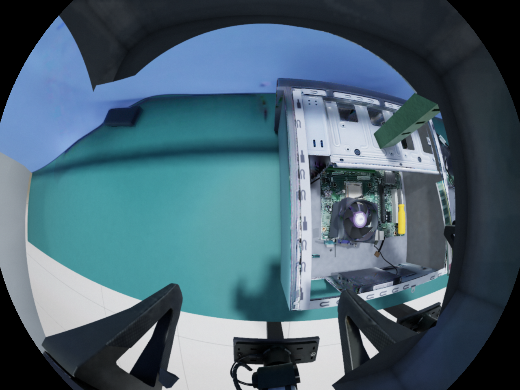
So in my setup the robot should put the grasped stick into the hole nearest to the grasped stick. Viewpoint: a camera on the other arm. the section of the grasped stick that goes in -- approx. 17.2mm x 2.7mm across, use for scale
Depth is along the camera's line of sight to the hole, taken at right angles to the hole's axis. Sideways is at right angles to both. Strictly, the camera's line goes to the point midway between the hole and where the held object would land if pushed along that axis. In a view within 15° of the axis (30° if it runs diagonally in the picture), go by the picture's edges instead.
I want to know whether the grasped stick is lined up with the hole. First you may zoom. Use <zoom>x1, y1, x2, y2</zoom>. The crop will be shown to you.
<zoom>350, 80, 510, 240</zoom>
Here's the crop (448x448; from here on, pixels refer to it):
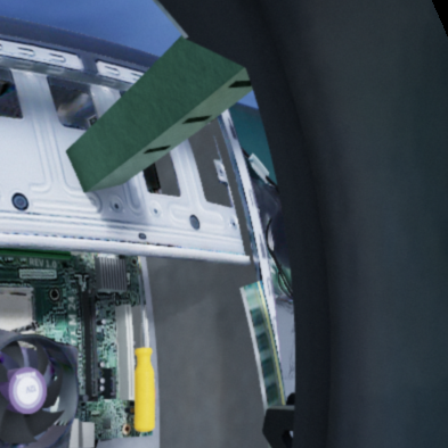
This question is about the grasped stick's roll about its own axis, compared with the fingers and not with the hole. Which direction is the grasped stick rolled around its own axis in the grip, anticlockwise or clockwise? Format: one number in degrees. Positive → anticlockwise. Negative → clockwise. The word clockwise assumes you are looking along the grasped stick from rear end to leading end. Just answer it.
-1
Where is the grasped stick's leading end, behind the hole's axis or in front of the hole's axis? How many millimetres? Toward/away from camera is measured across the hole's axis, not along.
Hard to tell from this view: probably between 7.0 mm in front and 4.0 mm behind. I'd look again from closer, or from another side.
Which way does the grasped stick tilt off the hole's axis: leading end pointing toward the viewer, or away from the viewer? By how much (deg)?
Away, 5°
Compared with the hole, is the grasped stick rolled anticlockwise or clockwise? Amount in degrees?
Clockwise, 1°
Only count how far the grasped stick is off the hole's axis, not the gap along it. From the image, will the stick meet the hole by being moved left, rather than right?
No
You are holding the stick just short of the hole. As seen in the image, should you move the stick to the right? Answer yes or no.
Yes
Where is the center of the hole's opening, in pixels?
(197, 119)
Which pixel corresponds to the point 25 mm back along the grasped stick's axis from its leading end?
(263, 334)
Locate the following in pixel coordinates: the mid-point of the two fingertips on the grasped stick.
(278, 411)
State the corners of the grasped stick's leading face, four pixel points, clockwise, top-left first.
(239, 287), (243, 286), (261, 280), (257, 281)
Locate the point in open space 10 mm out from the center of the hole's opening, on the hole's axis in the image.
(205, 137)
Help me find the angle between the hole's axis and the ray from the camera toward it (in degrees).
77°
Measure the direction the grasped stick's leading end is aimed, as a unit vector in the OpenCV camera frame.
[-0.18, -0.96, 0.19]
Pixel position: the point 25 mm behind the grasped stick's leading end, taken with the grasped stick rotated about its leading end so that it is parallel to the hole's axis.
(263, 334)
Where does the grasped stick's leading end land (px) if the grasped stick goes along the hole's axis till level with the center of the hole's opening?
(190, 123)
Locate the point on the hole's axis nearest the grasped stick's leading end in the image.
(258, 281)
